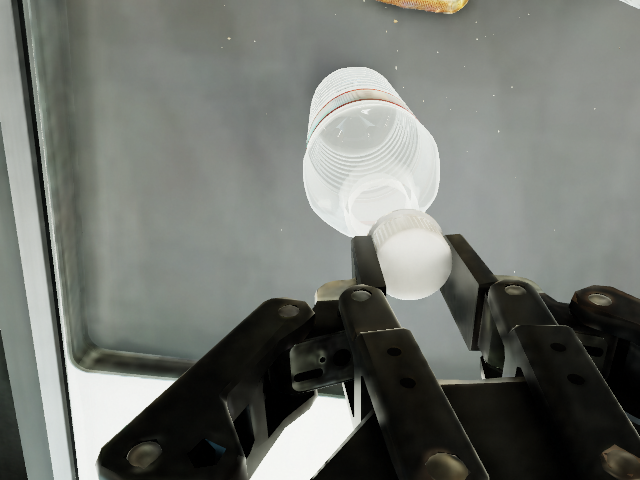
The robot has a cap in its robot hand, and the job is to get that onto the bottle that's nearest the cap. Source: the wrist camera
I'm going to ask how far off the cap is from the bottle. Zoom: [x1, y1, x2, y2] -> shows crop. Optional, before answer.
[310, 150, 500, 340]
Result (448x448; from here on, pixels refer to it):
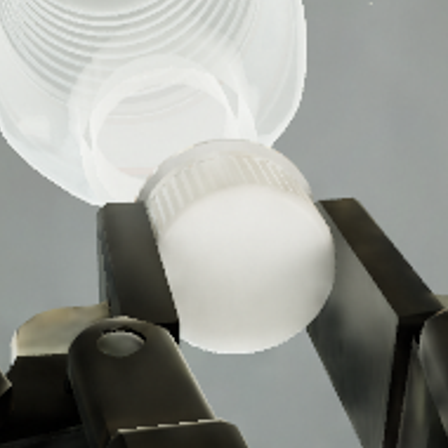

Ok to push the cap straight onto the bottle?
No. Tilt the cap's rear end 4° to the left, pivoting on its leading end. Shift the cap 4.9 mm to the left and 9.3 mm toward the viewer. Then guide it straight on.
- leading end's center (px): (220, 224)
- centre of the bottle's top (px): (166, 152)
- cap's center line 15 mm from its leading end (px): (242, 270)
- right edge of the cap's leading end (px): (312, 198)
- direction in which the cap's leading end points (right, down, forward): [-0.04, -0.40, 0.91]
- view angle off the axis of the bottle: 23°
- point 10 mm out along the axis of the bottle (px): (173, 179)
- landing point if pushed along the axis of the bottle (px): (212, 197)
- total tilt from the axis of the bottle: 4°
